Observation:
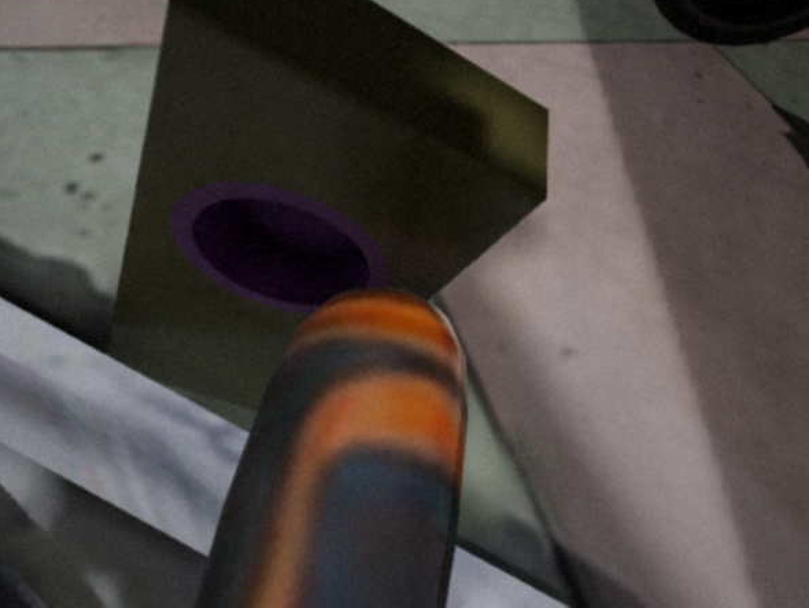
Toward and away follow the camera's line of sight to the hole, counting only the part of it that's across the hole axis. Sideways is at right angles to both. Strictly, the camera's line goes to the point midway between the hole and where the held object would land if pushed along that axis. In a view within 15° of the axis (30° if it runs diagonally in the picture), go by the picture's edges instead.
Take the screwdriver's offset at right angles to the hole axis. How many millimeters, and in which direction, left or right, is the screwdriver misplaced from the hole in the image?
19.0 mm, right

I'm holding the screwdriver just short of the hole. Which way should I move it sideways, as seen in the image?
Left.

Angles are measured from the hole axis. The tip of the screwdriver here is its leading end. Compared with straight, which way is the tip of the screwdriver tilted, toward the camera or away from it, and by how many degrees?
Away from the camera, 5°

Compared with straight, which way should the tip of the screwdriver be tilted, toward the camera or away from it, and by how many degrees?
Toward the camera, 5°

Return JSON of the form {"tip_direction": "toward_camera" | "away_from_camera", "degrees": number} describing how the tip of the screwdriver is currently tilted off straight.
{"tip_direction": "away_from_camera", "degrees": 5}
